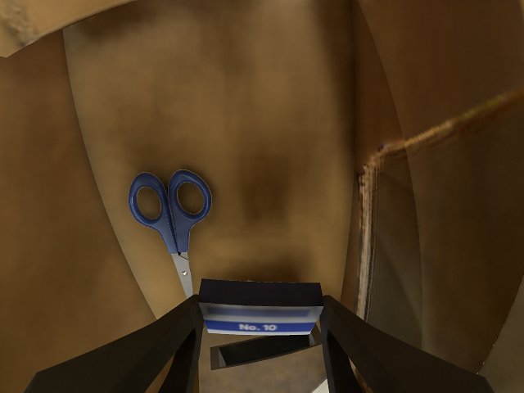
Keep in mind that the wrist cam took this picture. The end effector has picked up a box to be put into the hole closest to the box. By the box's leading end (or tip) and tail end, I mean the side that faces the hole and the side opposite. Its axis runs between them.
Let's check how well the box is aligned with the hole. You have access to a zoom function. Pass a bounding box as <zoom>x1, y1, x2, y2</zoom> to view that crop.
<zoom>160, 193, 360, 393</zoom>
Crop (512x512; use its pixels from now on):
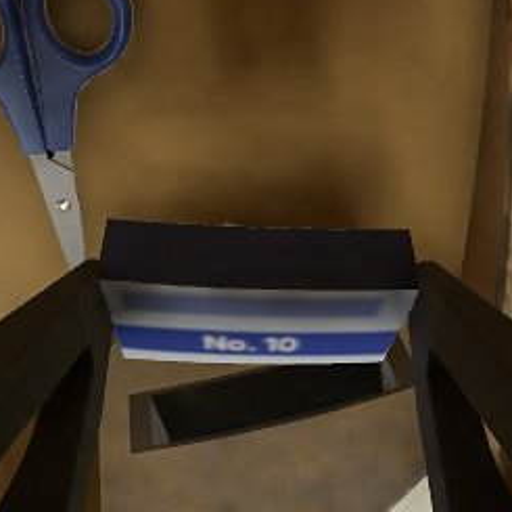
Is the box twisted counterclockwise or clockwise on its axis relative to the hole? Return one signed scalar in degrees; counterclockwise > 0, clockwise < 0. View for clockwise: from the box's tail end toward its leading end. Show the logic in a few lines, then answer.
Across its leading end, its midline runs from (126, 329) to (379, 334)
Matched to the hole, that would run from (126, 350) to (374, 314)
So it's rolled about 11° clockwise
=> -11
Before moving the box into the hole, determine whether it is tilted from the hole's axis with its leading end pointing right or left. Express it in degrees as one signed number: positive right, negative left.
-9
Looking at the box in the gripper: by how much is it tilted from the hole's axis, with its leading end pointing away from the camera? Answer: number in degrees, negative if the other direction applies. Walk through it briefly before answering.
Leading end at (253, 335)
20 mm back along its center line: (258, 280)
If it were straight, that would be at (234, 259)
The difference has a component of 21.1 px towards the camera
At about 3.7 px/mm, that's 21.1 / 3.7 = 5.7 mm
Its tail end leans asin(5.7 / 20) = 17° that way, so its leading end points away from the camera
=> 17
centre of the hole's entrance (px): (270, 395)
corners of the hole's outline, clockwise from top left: (149, 395), (377, 339), (399, 386), (153, 447)
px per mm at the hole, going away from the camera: 3.6
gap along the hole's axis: 19.4 mm
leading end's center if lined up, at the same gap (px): (254, 335)
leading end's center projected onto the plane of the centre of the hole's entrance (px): (269, 395)
